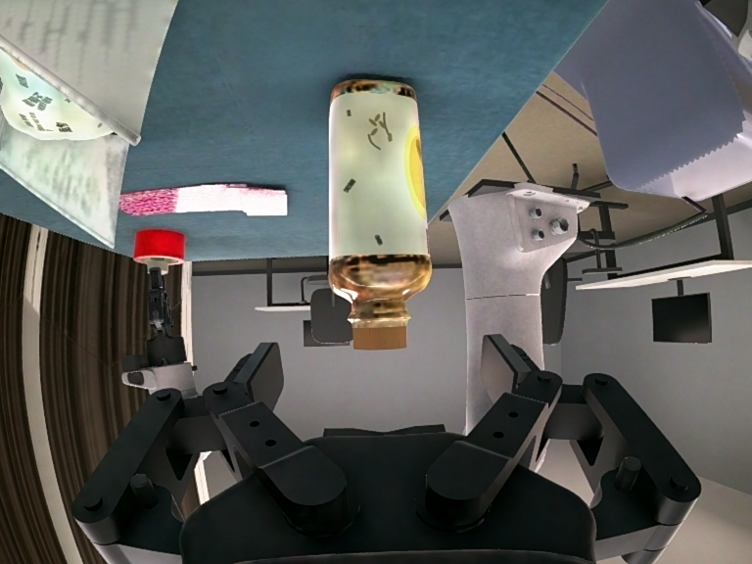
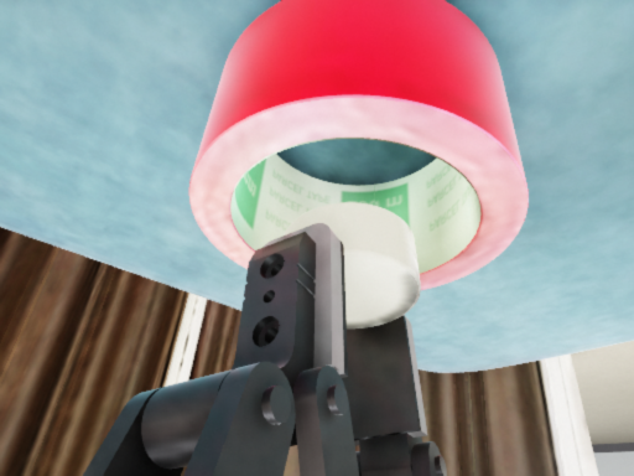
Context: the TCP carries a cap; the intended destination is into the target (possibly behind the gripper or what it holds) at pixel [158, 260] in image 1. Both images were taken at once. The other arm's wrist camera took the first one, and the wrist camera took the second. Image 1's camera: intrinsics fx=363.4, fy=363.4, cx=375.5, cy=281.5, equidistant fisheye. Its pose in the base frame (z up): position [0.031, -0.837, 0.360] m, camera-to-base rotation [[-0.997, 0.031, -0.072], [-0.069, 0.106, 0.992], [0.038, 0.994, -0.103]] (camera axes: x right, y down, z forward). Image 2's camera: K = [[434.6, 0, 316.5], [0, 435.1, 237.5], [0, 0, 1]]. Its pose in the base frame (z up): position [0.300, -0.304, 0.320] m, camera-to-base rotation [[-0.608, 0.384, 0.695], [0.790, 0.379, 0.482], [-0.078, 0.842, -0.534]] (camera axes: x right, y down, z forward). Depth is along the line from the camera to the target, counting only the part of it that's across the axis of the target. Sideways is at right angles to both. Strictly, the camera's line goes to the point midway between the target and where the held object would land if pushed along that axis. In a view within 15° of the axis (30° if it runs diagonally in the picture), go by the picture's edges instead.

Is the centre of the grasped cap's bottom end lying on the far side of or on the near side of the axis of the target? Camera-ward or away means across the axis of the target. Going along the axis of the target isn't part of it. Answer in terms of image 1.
far side
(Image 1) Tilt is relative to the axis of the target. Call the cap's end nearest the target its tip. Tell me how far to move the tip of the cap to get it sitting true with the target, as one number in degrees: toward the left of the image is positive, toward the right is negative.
-4.9°
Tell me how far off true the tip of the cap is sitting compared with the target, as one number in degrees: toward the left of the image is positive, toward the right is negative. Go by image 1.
4.9°
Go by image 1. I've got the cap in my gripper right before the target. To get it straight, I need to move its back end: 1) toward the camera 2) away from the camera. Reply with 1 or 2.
2
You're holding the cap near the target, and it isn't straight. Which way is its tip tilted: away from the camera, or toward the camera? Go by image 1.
away
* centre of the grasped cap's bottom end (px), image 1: (157, 263)
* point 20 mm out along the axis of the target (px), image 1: (158, 271)
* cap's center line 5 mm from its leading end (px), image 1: (157, 266)
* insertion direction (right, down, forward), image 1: [-0.04, -0.99, 0.10]
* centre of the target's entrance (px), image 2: (352, 228)
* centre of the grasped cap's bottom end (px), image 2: (347, 246)
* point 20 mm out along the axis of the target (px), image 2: (349, 286)
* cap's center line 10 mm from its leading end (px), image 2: (347, 272)
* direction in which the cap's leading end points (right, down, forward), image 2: [0.03, -0.78, 0.63]
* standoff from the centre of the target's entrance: 0.5 cm
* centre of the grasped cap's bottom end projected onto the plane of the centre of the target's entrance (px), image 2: (348, 233)
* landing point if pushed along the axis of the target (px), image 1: (157, 261)
